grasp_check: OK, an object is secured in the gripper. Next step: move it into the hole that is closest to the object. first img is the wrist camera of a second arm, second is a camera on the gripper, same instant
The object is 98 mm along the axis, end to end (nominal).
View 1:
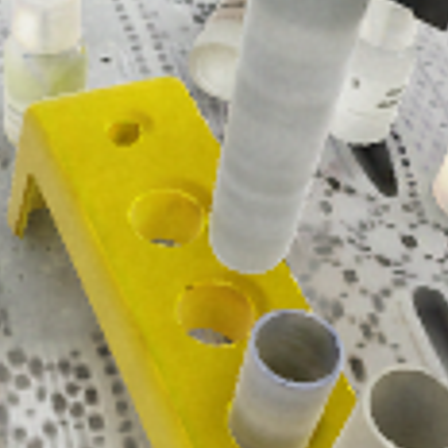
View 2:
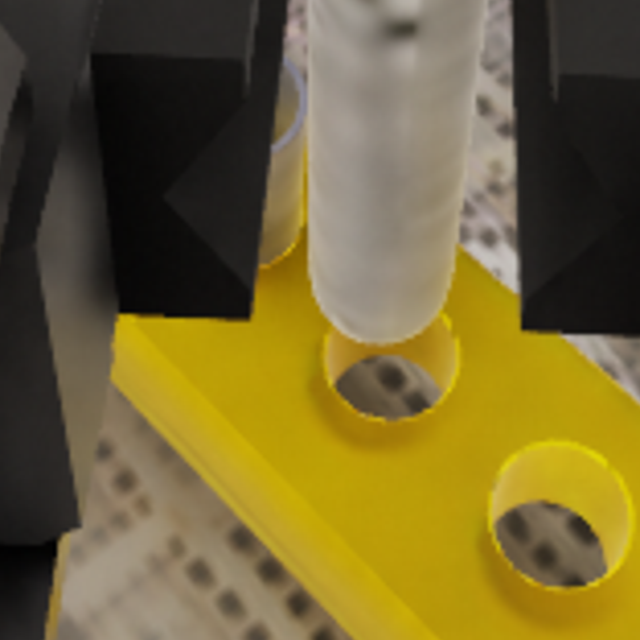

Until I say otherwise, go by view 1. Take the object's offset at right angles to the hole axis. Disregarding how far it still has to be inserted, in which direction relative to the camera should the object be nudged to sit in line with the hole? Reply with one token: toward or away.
toward

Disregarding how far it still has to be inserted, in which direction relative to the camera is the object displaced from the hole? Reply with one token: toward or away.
away

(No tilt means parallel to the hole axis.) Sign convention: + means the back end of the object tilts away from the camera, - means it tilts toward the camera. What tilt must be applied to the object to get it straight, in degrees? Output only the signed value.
+4

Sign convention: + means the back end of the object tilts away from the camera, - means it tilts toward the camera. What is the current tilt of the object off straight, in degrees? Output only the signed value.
-4

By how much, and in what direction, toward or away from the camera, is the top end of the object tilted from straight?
4° toward the camera

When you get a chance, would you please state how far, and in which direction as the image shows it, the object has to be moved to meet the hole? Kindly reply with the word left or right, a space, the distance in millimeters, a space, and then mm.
left 2.7 mm
